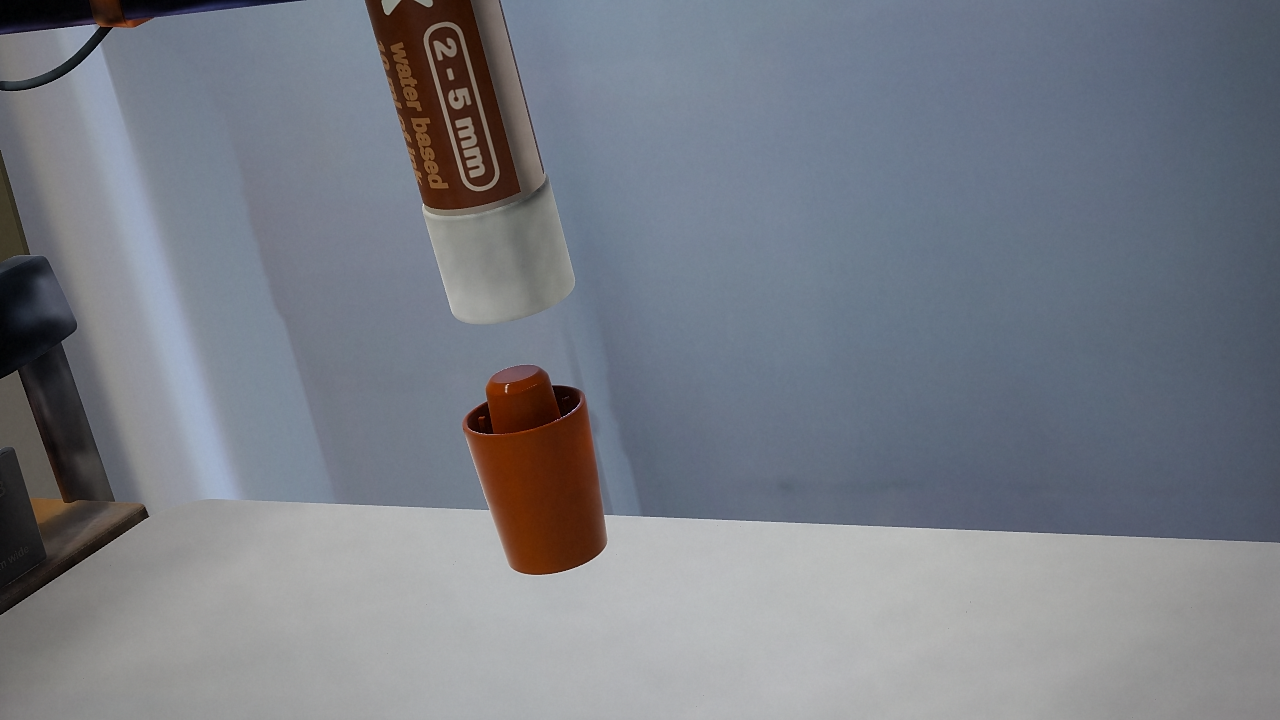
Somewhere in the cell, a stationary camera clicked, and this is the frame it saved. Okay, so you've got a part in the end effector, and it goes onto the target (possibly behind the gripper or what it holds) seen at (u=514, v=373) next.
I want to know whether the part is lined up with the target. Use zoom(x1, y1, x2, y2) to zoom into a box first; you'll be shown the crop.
zoom(370, 100, 780, 510)
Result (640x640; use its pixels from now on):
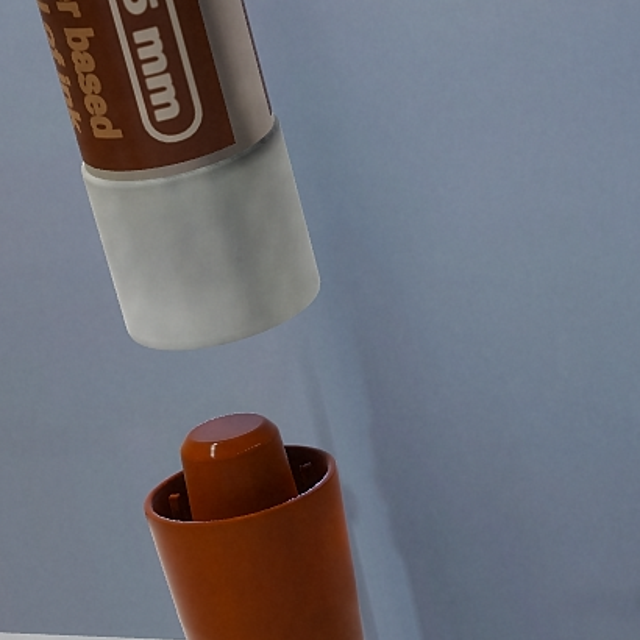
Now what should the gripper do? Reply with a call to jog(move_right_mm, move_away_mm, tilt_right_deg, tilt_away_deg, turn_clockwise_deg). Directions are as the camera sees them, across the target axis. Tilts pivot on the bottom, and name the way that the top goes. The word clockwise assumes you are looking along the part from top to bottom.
jog(-2.4, -2.8, 2, 5, 0)
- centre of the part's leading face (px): (224, 307)
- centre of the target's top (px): (226, 427)
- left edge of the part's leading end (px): (128, 333)
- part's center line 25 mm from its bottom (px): (154, 47)
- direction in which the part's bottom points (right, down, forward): [0.22, 0.89, 0.41]
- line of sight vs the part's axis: 69°
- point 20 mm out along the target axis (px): (175, 218)
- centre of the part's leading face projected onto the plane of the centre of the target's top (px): (249, 411)
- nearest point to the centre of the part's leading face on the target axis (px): (200, 322)
